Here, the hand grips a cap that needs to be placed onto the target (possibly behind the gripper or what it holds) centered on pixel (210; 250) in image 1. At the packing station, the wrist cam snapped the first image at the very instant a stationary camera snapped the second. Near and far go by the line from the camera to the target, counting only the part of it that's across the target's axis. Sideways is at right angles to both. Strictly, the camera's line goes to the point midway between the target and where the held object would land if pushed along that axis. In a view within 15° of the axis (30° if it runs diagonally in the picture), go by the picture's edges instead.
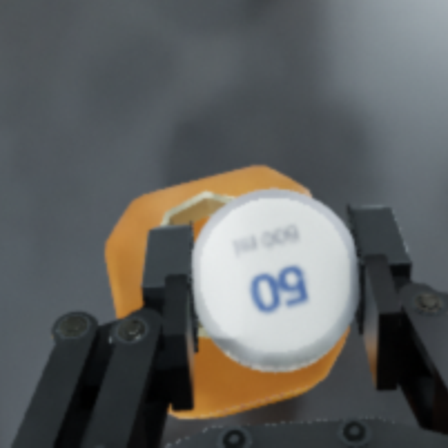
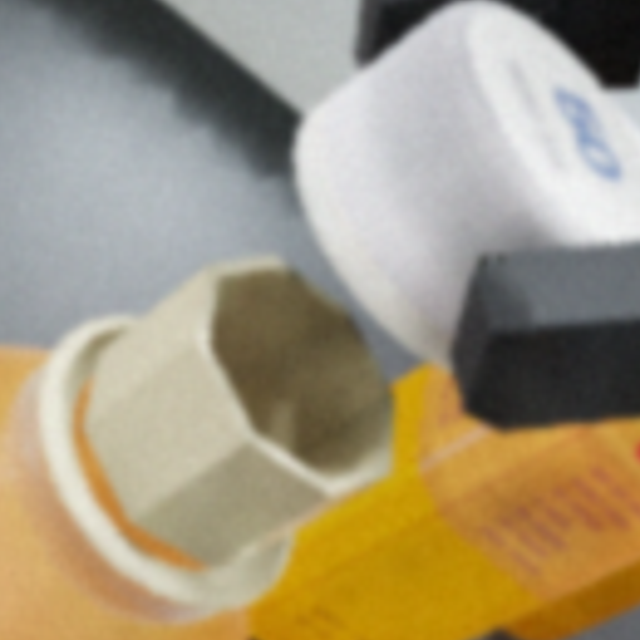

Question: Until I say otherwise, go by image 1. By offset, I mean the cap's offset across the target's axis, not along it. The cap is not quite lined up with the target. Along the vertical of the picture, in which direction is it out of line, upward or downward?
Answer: Downward
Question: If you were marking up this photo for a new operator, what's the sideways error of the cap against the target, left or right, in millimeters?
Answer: Right, 13.8 mm
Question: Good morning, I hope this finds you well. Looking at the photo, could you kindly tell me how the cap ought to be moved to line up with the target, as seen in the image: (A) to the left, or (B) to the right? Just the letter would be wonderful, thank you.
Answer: A
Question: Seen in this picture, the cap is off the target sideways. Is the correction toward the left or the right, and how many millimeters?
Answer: Toward the left, 13.8 mm
